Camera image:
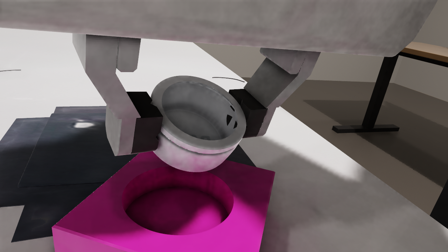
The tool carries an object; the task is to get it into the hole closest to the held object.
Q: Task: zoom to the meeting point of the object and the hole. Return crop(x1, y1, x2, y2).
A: crop(70, 52, 270, 252)
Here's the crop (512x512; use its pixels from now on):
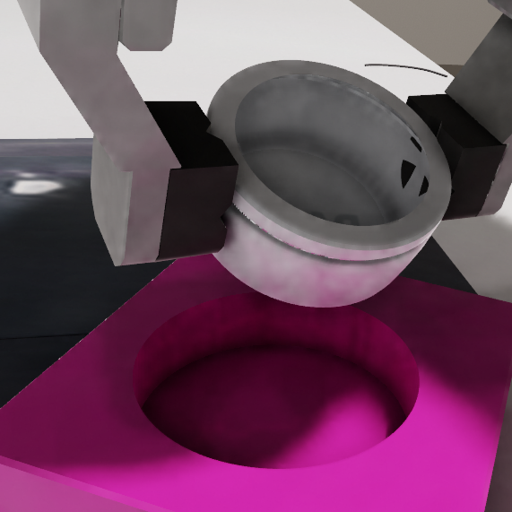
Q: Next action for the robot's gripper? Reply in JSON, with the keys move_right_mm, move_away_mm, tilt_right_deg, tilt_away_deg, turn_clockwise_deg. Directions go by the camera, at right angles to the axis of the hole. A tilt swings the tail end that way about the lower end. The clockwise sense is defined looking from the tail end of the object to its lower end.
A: {"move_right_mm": -1.3, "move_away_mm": -22.6, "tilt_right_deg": -14, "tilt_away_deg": 23, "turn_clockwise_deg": 0}
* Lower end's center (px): (300, 219)
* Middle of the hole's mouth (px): (280, 365)
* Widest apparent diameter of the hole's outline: 287 px
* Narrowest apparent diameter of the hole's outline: 177 px
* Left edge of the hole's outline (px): (135, 358)
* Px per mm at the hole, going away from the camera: 4.0
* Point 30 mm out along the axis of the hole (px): (294, 185)
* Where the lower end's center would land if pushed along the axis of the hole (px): (294, 289)
